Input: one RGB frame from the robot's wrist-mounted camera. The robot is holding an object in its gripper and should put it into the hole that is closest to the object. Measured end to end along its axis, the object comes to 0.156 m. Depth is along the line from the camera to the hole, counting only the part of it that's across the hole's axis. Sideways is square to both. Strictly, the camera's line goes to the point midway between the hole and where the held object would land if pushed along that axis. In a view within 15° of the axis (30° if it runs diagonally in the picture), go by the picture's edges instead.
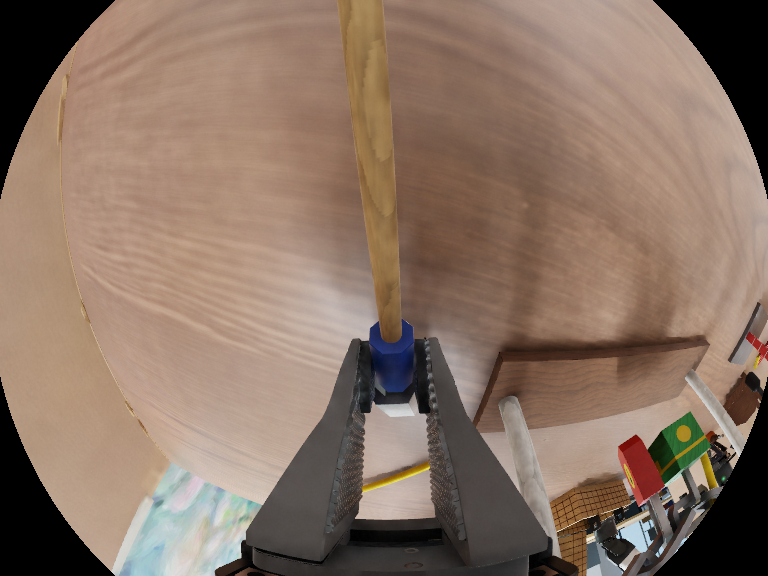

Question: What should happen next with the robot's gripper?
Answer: Swing the object's rear end 9° left and 5° toward the camera, pivoting on its leading end. Move the object 1.6 mm left and 1.1 mm away from the camera. Then slide it straight in.

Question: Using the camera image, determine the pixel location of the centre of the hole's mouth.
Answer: (391, 377)

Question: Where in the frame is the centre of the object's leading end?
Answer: (395, 377)

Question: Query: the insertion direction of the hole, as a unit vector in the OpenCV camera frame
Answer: [0.17, 0.55, 0.82]

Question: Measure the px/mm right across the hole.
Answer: 2.2

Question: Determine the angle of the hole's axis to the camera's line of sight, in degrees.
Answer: 17°

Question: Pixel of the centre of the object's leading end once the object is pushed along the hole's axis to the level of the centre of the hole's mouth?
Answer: (395, 378)

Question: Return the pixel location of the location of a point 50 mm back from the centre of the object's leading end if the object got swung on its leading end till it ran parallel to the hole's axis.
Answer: (371, 330)
